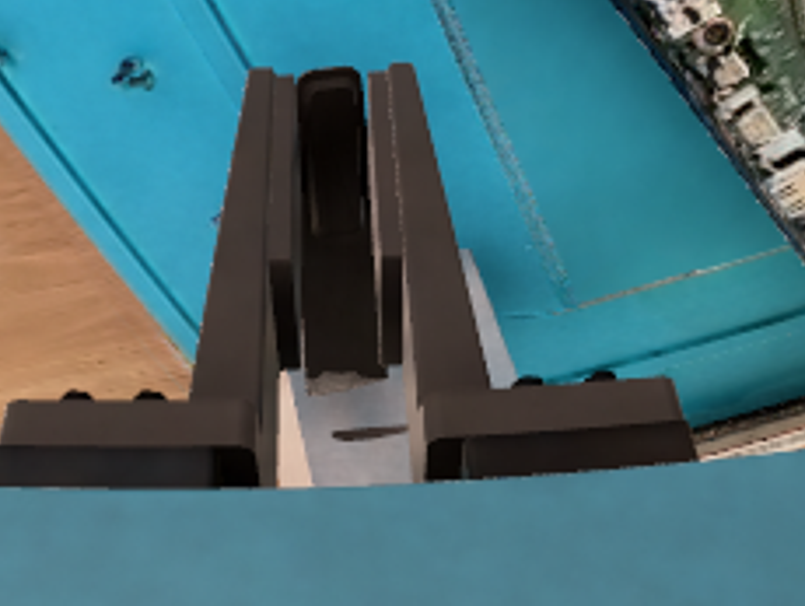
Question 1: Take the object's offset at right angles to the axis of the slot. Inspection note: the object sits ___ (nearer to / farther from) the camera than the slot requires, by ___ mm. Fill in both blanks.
Nearer to, 1.8 mm
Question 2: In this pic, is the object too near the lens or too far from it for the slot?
Too near
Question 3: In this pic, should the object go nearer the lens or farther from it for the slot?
Farther
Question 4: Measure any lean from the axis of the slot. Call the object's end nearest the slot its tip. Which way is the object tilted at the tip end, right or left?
Right
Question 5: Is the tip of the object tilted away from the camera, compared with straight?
No
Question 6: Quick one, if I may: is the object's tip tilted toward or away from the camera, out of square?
Toward
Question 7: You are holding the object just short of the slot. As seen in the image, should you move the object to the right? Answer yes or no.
Yes
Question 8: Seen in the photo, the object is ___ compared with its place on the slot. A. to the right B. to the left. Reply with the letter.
B
